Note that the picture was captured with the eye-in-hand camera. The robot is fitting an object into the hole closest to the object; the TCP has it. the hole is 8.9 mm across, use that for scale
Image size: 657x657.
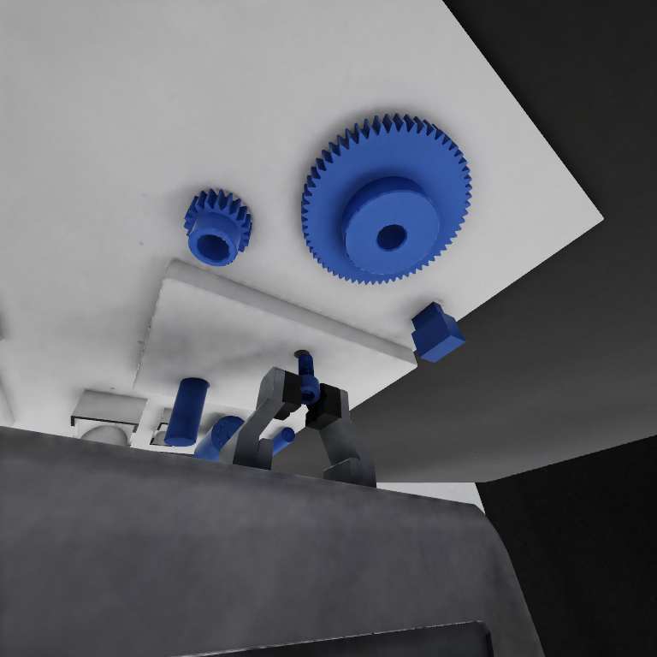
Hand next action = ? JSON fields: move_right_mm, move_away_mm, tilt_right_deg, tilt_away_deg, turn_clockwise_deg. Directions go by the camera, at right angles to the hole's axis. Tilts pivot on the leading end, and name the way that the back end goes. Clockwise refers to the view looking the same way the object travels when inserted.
{"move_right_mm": -2.0, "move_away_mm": 0.1, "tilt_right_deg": 0, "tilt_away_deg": 18, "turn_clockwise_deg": 0}

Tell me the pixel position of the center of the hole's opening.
[301, 354]

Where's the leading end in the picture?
[305, 358]

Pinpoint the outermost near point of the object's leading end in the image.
[305, 353]

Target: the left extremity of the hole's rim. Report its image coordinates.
[293, 354]

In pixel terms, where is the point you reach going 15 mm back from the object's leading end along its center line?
[306, 376]

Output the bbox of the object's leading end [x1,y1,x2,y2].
[298, 353, 312, 364]

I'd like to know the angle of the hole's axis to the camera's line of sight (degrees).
55.5

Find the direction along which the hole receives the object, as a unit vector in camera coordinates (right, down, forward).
[-0.08, -0.77, 0.64]

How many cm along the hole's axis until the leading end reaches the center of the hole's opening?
0.33 cm

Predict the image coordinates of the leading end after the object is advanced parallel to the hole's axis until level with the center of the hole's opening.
[305, 354]

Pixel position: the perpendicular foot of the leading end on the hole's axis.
[302, 359]
